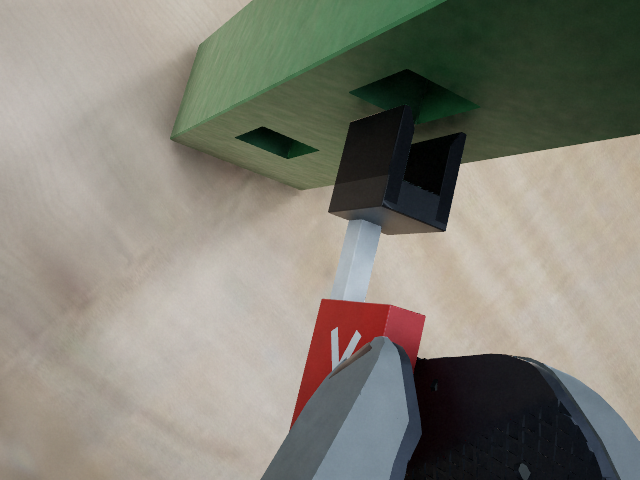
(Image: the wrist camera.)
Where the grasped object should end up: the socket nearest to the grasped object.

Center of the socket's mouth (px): [412, 99]
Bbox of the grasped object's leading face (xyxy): [349, 102, 467, 148]
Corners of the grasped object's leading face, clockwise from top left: [349, 121], [405, 102], [467, 134], [408, 148]
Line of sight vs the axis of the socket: 68°
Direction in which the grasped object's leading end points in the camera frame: [0.24, -0.96, 0.17]
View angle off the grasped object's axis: 70°
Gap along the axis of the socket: 2.0 mm
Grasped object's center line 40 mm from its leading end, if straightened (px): [353, 331]
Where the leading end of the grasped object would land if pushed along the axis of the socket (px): [409, 117]
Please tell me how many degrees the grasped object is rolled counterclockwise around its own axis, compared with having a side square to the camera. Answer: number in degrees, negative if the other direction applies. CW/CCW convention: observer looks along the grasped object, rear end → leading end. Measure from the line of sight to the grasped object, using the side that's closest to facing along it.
-34
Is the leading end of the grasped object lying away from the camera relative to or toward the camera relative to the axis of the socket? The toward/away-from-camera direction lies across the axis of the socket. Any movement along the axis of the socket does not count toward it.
Away
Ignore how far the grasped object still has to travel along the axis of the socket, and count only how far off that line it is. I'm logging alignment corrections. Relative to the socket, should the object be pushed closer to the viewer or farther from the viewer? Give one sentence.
It should be pushed closer to the viewer.
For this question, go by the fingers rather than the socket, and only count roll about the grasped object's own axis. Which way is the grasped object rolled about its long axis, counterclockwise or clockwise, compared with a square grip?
Clockwise
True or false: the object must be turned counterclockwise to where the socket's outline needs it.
True
